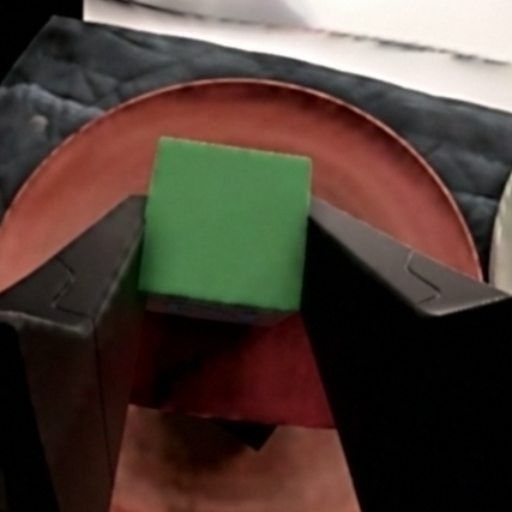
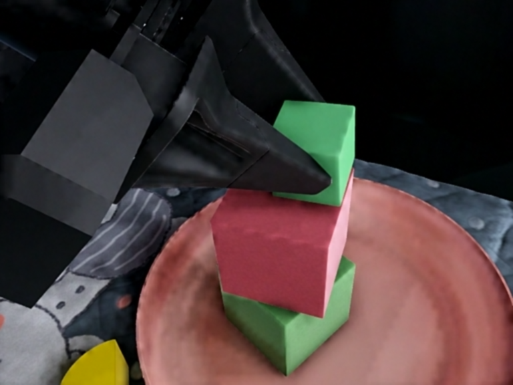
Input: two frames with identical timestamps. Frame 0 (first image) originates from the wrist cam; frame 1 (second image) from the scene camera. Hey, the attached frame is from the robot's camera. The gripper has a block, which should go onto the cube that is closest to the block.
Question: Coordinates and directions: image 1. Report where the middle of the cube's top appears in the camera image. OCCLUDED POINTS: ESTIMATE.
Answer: (242, 311)

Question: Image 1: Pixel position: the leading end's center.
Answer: (214, 256)

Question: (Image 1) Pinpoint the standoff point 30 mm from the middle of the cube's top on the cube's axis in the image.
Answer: (244, 279)

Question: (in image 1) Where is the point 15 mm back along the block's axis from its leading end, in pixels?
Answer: (220, 240)

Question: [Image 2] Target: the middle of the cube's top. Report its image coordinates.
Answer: (285, 192)

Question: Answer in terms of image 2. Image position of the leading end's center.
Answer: (314, 176)

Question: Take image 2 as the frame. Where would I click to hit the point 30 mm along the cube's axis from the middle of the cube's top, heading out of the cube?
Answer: (283, 135)

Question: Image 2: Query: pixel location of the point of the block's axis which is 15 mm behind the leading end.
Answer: (312, 151)

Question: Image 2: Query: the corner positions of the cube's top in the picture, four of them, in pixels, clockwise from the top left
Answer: (250, 148), (354, 166), (328, 248), (208, 220)

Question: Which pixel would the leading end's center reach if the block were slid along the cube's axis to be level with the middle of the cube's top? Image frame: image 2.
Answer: (314, 185)

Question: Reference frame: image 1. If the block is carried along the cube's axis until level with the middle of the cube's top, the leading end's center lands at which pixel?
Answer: (215, 263)

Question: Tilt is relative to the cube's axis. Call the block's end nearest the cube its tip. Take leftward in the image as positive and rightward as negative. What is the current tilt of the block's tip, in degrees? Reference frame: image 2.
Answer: -5°

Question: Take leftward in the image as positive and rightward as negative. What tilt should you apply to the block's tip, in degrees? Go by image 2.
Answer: 5°

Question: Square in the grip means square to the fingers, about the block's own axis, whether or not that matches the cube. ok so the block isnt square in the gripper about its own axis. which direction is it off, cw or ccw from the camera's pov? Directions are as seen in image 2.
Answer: cw

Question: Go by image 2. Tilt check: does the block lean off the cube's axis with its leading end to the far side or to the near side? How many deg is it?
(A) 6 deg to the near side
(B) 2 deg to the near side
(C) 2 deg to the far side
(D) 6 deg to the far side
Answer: D

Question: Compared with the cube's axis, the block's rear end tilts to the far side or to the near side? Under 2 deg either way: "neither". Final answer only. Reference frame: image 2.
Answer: near side

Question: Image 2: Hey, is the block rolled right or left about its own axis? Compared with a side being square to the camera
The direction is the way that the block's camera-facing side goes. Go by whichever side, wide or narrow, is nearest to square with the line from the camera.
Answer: left

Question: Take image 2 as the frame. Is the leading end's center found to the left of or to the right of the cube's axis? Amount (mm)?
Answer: right, 12.4 mm

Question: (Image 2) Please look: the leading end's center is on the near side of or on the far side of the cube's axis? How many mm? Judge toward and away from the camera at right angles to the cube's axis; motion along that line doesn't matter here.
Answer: far side, 4.6 mm

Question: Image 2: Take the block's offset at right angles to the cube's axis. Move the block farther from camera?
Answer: No

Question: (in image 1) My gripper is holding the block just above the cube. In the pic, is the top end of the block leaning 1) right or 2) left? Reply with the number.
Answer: 1

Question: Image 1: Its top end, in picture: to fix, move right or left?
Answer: left

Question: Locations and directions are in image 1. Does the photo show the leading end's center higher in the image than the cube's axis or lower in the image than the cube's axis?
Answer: higher
